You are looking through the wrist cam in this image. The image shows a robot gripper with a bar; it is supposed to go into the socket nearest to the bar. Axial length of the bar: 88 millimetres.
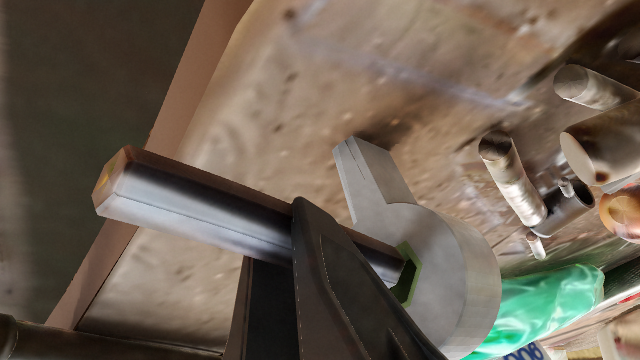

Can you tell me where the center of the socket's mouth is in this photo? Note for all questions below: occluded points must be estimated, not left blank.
(392, 281)

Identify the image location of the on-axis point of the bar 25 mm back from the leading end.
(332, 253)

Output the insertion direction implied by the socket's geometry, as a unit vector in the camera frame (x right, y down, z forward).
[0.66, 0.21, 0.73]

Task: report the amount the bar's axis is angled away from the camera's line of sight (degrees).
38

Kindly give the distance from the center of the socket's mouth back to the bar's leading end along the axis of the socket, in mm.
2

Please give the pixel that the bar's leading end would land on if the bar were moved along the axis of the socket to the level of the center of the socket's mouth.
(393, 272)

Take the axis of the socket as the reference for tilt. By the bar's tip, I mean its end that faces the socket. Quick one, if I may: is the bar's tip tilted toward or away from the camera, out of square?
Toward

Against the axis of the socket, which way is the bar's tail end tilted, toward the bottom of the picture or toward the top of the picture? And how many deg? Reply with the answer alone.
6 deg up

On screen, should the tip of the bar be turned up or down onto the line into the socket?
up
